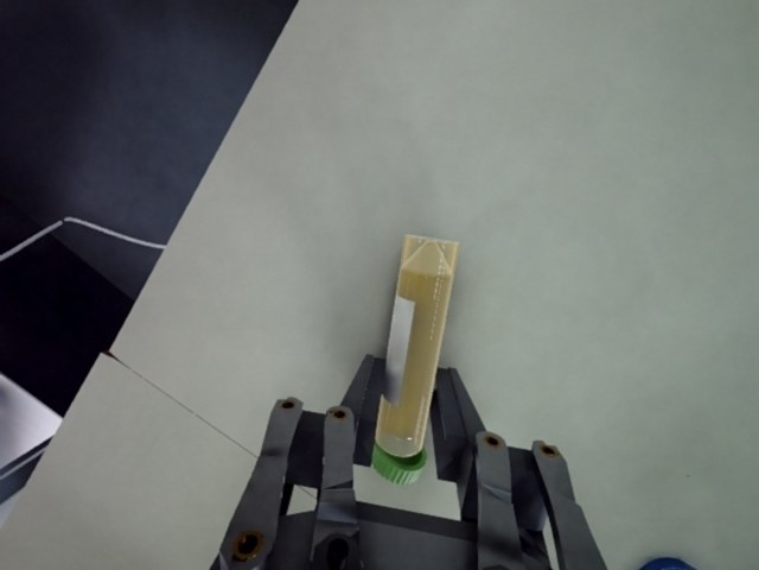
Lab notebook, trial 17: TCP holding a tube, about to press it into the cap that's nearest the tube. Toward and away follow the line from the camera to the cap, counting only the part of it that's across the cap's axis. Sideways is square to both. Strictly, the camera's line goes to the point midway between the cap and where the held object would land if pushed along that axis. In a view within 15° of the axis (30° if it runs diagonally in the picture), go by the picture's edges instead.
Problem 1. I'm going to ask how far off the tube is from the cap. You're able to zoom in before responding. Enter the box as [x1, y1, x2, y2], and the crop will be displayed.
[260, 290, 500, 530]
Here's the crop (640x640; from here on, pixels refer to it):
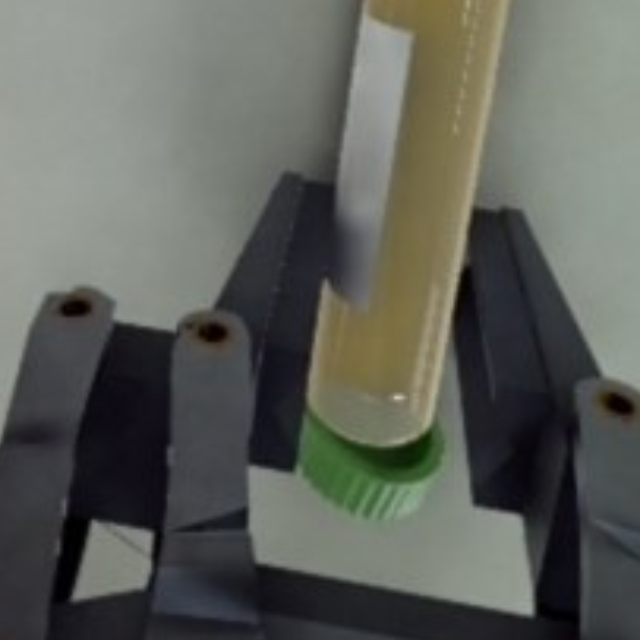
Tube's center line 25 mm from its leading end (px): (386, 296)
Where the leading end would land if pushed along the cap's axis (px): (358, 423)
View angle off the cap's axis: 52 deg
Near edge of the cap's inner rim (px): (354, 456)
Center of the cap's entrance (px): (373, 414)
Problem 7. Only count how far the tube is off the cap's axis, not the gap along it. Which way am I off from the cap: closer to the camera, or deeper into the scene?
Closer to the camera.
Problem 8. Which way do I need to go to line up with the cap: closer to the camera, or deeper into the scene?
Deeper into the scene.
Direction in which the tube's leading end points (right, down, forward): [-0.13, 0.97, 0.21]
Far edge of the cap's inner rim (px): (390, 378)
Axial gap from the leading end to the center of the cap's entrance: 0.67 cm
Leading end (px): (369, 399)
